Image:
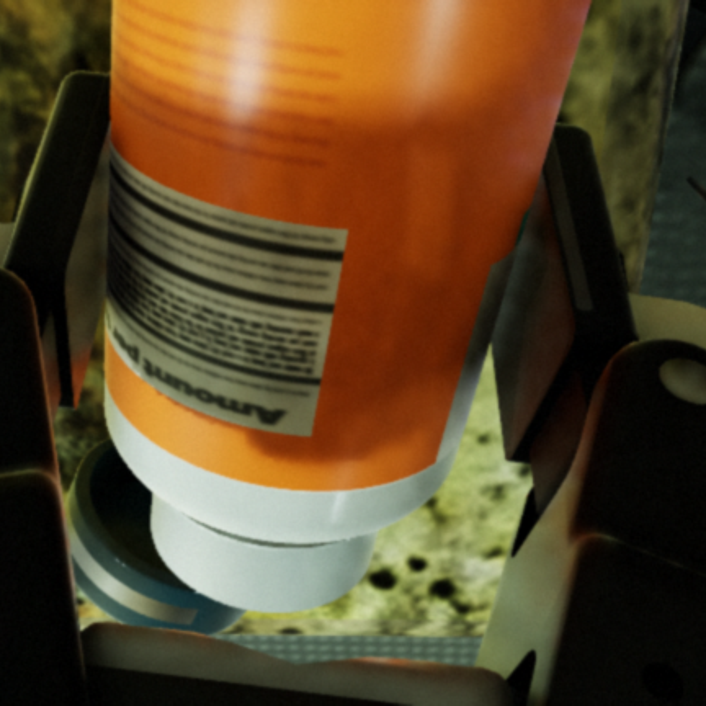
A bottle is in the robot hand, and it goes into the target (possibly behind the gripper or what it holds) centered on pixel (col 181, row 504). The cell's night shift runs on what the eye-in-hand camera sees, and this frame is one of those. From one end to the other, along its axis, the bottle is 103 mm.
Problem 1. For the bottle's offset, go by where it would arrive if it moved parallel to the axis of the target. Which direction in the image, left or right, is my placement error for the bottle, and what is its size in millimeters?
Right, 13.6 mm
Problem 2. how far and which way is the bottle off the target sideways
13.6 mm right
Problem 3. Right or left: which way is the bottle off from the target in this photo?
It's off to the right.
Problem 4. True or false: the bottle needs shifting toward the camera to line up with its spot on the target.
False
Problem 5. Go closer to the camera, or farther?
Farther.
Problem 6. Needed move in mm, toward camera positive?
-16.7 mm
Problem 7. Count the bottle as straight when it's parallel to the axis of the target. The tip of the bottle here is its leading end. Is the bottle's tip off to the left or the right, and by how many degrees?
The right, 15°
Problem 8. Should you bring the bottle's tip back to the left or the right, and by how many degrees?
The left, 15°
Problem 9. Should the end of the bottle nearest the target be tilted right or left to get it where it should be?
left
